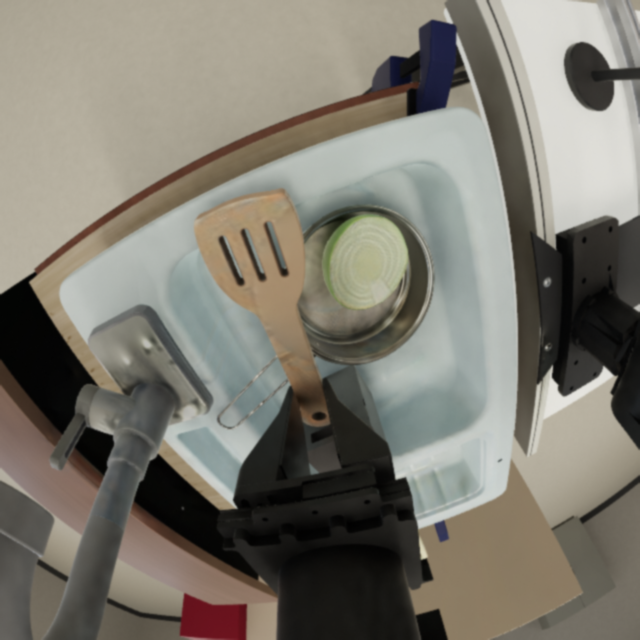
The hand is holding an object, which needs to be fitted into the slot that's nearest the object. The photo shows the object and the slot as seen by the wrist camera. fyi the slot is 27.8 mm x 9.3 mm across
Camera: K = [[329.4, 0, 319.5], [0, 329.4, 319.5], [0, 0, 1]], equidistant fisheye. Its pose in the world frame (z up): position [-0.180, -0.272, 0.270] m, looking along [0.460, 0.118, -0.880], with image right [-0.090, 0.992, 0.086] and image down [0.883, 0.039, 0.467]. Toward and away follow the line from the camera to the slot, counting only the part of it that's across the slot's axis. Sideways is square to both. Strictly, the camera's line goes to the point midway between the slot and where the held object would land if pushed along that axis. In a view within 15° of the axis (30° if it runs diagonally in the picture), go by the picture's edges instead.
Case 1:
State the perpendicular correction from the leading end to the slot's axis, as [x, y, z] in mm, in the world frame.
[-0.4, 0.5, 4.9]
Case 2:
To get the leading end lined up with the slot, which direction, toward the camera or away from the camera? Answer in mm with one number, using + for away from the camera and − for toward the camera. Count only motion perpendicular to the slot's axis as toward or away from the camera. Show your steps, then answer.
Leading end at x=323, y=422, slot at x=328, y=431
Gap along the axis ≈ 5.8 mm
Pushed straight in, it lands at x=327, y=426
Its miss has a component of 4.6 px away from the camera
Scale that way ≈ 0.97 px/mm
Offset = 4.6 / 0.97 = 4.7 mm
So: -4.7
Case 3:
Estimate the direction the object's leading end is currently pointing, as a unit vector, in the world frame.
[0.93, 0.32, -0.18]
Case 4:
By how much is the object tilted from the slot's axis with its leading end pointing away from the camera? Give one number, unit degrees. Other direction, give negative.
15
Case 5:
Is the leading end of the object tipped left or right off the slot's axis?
Left
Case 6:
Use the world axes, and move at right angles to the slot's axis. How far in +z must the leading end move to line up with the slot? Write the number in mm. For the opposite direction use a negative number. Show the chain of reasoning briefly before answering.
Move right ≈ -1.2 mm, along [-0.51, 0.77, -0.37]
Move away from the camera ≈ -4.8 mm, along [0.21, -0.31, -0.93]
z: -1.2 × -0.37 + -4.8 × -0.93 = 4.9 mm
So: 4.9
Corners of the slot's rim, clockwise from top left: x=310, y=434, x=345, y=419, x=347, y=428, x=311, y=443
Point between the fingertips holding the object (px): x=311, y=389
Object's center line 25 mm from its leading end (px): x=314, y=401
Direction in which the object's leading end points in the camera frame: [0.22, 0.75, 0.62]
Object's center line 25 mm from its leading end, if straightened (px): x=305, y=399
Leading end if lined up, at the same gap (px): x=324, y=426
